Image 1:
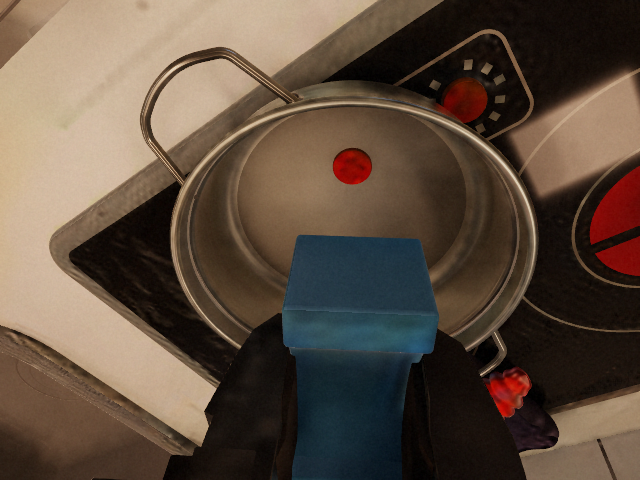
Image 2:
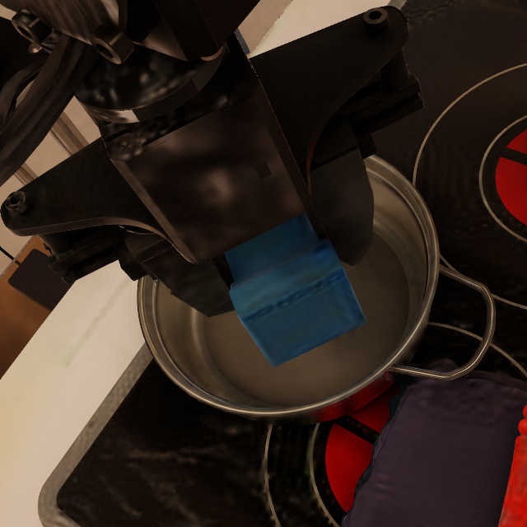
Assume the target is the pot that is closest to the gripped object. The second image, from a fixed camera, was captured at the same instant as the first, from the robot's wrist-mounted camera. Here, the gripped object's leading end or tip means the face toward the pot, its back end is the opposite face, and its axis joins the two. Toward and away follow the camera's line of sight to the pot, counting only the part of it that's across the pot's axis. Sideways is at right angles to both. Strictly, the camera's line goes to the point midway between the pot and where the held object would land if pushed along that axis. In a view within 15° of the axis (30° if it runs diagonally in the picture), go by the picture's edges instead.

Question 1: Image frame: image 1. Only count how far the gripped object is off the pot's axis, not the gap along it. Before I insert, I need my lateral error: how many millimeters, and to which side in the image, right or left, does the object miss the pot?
1 mm, right
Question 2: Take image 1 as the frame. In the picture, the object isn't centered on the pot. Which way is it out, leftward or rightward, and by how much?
Rightward, 1 mm
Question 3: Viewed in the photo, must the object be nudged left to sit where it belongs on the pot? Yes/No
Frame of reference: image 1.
Yes
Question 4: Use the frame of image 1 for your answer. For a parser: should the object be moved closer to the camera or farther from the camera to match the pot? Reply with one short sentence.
It should be moved closer to the camera.
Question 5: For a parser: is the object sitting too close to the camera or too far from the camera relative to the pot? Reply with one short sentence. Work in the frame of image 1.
It is too far from the camera.
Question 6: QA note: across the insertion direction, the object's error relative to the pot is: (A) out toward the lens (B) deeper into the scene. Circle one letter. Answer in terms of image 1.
B
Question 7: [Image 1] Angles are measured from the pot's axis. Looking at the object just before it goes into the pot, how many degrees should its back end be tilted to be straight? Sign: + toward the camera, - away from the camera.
-6°
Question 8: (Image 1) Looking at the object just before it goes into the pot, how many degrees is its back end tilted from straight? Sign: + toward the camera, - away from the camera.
+6°
